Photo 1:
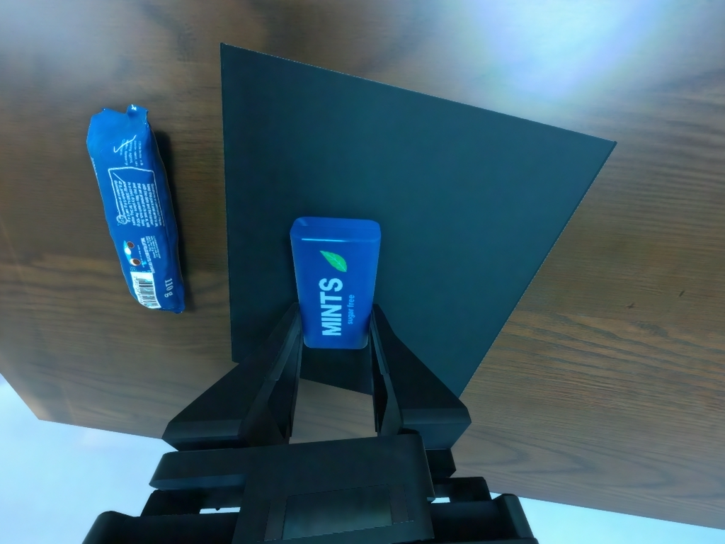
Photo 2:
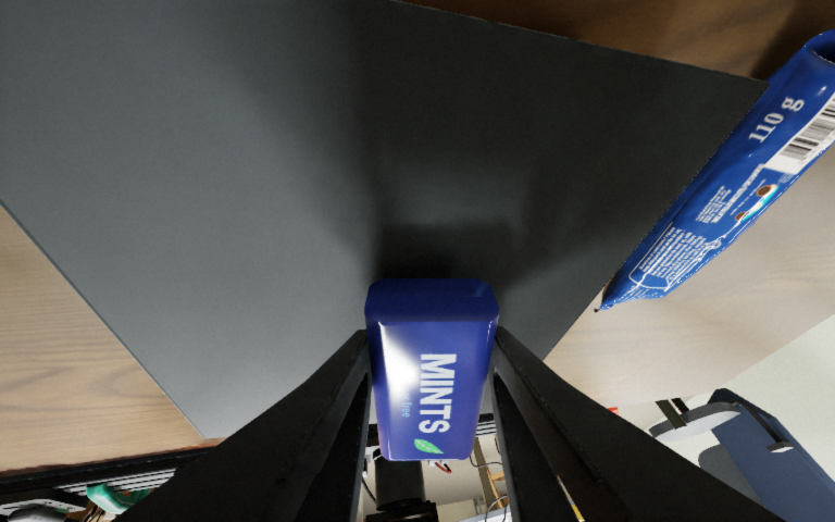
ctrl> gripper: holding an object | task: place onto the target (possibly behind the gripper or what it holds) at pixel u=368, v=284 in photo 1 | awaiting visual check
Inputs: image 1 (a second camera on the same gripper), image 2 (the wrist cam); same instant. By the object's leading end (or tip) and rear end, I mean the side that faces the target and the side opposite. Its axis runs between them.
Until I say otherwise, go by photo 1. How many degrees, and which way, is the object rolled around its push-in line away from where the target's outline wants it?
8.2° counterclockwise.

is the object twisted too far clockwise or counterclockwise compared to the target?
counterclockwise

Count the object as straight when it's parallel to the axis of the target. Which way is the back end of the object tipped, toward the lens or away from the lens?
Away from the lens

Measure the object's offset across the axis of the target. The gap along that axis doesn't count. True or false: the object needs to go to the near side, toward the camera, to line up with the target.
False

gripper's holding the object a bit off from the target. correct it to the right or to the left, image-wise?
to the right

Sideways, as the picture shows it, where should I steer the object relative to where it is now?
Further right

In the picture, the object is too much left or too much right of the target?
Too much left

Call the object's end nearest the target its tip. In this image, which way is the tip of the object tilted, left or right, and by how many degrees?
Left, 9.4 degrees

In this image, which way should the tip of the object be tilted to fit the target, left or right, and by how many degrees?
Right, 9.4 degrees
